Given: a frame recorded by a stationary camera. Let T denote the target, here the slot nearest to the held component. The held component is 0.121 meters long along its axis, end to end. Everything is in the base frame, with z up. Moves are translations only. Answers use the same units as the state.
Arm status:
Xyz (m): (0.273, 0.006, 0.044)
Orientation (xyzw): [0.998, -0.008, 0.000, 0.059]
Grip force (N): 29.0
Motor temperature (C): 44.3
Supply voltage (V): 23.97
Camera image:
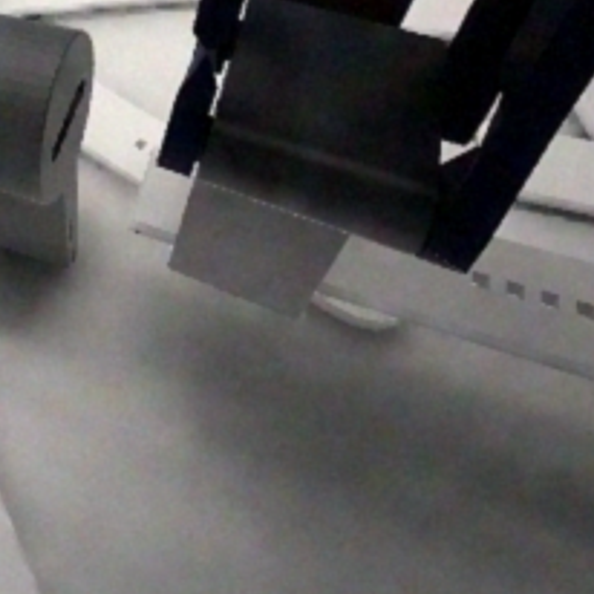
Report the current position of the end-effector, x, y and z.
(0.273, 0.006, 0.044)
